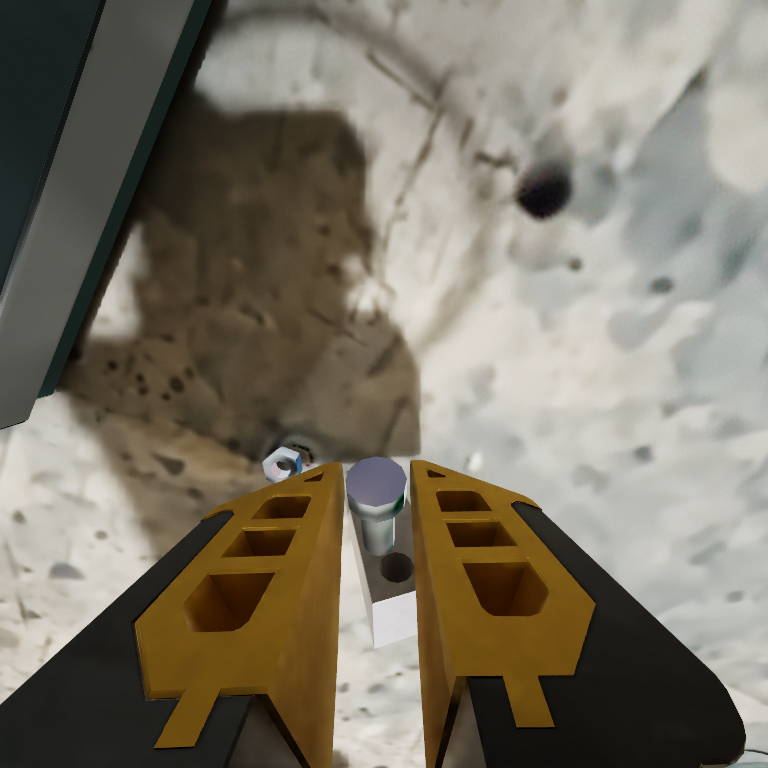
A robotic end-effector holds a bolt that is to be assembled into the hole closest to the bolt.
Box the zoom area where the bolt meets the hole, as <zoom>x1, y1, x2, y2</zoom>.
<zoom>220, 380, 460, 620</zoom>
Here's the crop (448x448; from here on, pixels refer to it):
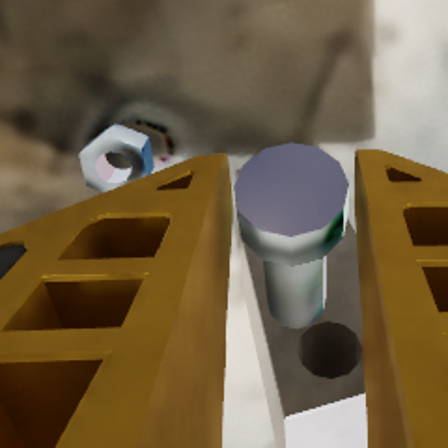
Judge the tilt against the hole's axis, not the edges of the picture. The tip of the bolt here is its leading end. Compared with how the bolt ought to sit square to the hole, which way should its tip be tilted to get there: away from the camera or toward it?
Toward it
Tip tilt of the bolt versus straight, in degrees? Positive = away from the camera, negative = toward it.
+16.3°
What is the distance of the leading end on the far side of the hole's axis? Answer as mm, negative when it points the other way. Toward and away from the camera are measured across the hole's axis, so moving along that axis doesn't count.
-1.9
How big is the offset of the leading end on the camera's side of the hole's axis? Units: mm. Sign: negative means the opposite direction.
+1.9
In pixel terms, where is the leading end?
(296, 298)
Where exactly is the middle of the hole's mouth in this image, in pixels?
(329, 348)
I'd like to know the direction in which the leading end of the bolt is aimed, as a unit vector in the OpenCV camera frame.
[0.02, 0.85, 0.52]
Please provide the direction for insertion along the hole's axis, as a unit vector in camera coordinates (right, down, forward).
[0.02, 0.97, 0.26]
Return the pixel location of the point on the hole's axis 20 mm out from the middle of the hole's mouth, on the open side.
(328, 263)
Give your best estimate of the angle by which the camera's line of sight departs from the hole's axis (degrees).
42.0°
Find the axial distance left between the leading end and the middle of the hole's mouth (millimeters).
14.0 mm
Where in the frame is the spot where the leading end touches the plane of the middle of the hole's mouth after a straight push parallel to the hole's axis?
(298, 358)
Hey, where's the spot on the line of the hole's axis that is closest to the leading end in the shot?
(328, 289)
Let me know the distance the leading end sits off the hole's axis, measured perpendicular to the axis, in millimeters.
6.4 mm
